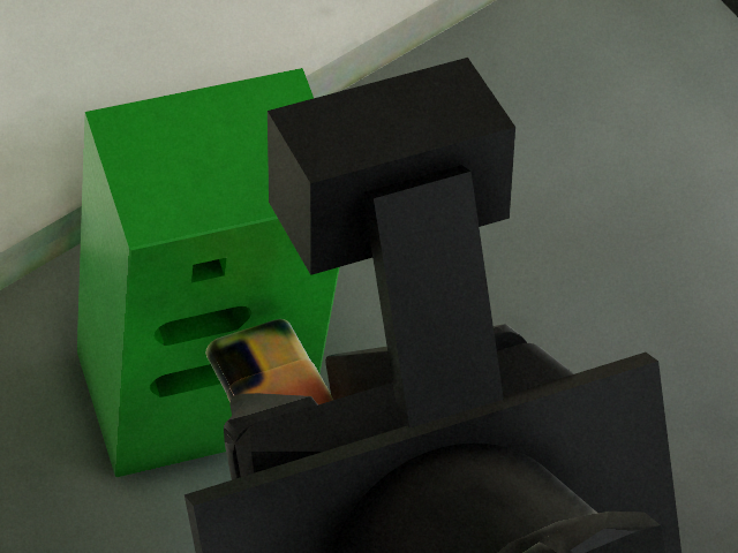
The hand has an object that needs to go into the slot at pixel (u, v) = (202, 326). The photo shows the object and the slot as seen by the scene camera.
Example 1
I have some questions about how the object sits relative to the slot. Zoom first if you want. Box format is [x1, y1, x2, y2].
[90, 220, 360, 490]
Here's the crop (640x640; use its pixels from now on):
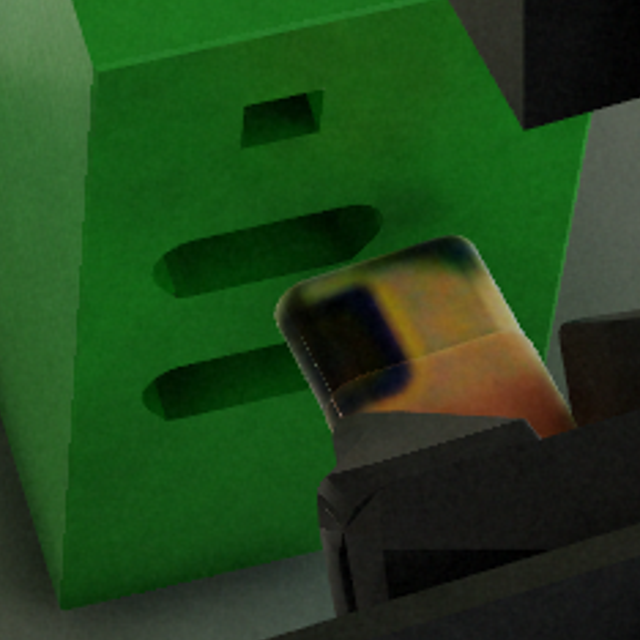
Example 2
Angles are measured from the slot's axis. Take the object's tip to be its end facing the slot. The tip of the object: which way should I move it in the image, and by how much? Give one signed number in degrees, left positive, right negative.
-8°
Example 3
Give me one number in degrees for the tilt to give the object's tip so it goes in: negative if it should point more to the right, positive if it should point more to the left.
-8°
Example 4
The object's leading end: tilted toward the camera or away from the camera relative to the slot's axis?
Away
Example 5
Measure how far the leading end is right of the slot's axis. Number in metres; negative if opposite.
0.0091
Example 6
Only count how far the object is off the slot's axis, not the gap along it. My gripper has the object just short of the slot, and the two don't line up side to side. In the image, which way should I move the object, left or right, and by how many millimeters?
Left, 9.1 mm
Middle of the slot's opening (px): (267, 251)
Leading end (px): (372, 282)
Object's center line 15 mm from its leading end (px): (429, 387)
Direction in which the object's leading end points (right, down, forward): [-0.41, -0.70, 0.59]
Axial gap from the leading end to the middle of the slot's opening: 0.0072 m
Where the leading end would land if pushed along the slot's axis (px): (351, 223)
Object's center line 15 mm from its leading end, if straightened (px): (414, 406)
